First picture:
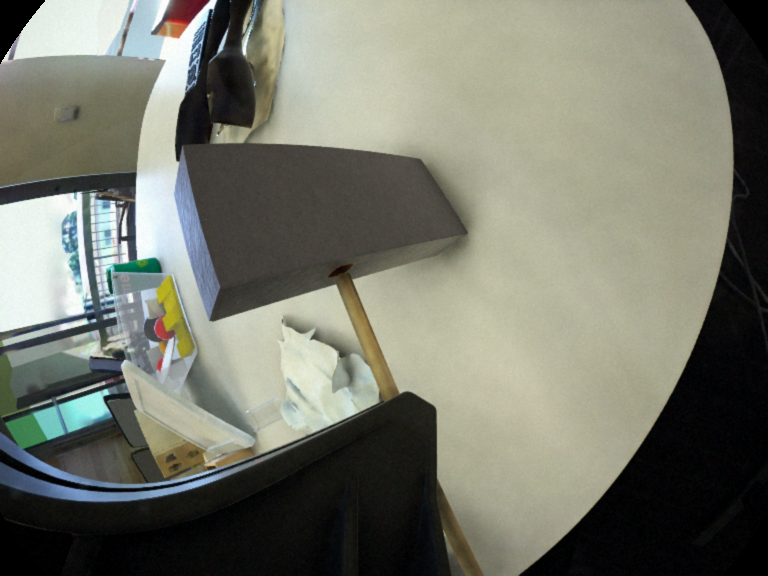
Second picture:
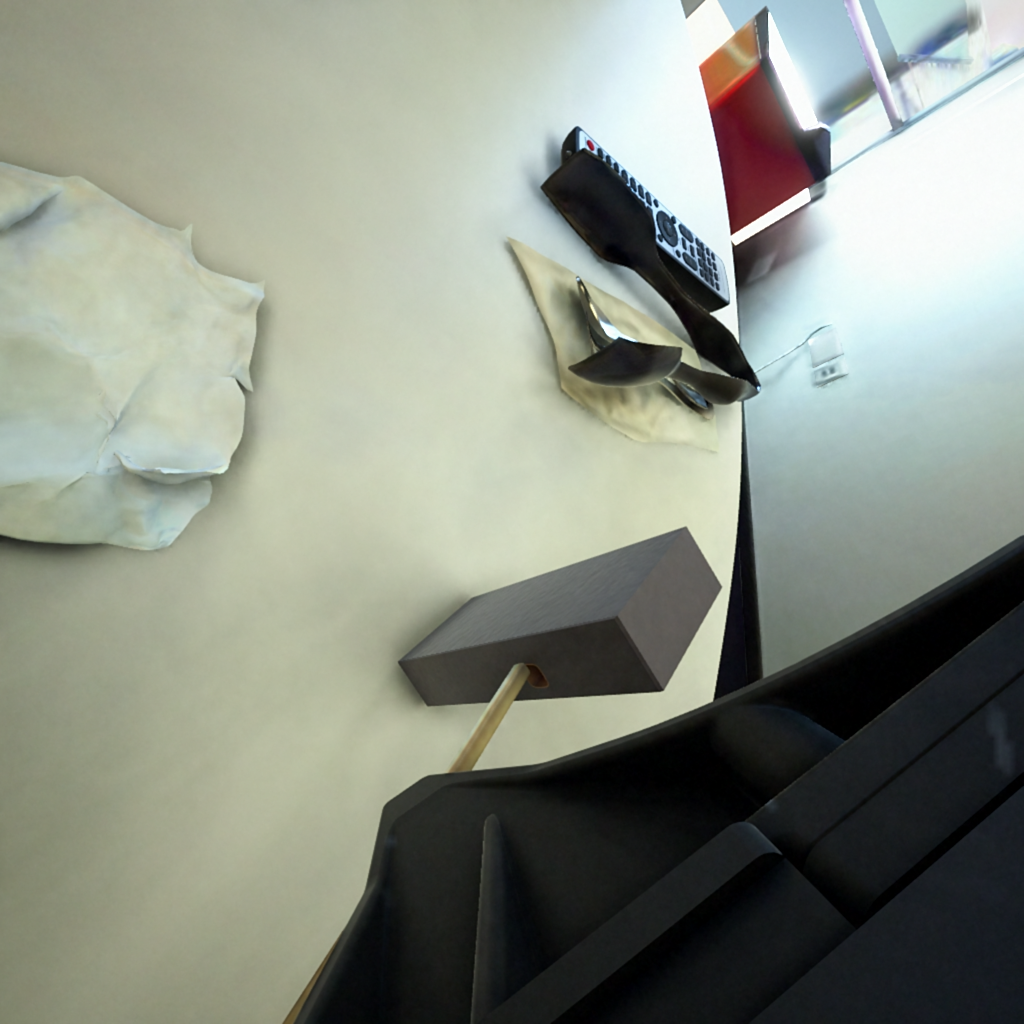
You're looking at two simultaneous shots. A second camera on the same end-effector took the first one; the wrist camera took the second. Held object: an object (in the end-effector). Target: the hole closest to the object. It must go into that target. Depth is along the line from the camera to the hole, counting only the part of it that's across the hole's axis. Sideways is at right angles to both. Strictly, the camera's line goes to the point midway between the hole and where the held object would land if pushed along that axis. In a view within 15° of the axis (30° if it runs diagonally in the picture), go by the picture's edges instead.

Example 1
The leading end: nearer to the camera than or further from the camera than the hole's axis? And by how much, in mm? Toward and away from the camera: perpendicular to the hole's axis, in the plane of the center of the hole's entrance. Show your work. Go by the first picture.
The first picture: leading end at (341, 276), hole at (340, 270)
The second picture: leading end at (522, 668), hole at (534, 676)
Let g be the gap along the axis, d the offset away from the first picture's camera, and s the offset to the right in the first picture
s ≈ -0.5 mm
In the first picture it looks 1.7 mm out along the axis: 0.97 g + 0.26 d = 1.7
In the second picture it looks -3.8 mm across the axis (right is positive): -0.97 d + 0.25 s = -3.8
Solving: g = 0.7 mm, d = 3.8 mm
Answer: further, 3.8 mm
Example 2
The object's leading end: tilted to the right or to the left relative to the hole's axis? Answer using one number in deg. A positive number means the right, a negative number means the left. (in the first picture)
5
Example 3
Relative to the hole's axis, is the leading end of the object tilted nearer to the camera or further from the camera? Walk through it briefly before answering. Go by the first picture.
If it were straight, the object would be seen about 76° from end-on
It's seen about 67° from end-on
Its tail end leans 76 - 67 = 9° nearer to the camera, so its leading end points further from the camera
Answer: further
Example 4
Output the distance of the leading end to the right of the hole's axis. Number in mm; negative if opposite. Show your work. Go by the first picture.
Leading end at (341, 276), hole at (340, 270)
Gap along the axis ≈ 0.7 mm
Pushed straight in, it lands at (340, 274)
Its miss has a component of 1.7 px to the left
Scale that way ≈ 3.28 px/mm
Offset = 1.7 / 3.28 = 0.5 mm
Answer: -0.5
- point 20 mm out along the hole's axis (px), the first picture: (371, 330)
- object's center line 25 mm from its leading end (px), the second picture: (479, 738)
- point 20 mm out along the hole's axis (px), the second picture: (490, 727)
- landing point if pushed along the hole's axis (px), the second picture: (523, 667)
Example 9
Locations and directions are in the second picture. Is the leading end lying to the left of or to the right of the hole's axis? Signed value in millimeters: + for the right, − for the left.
-3.8
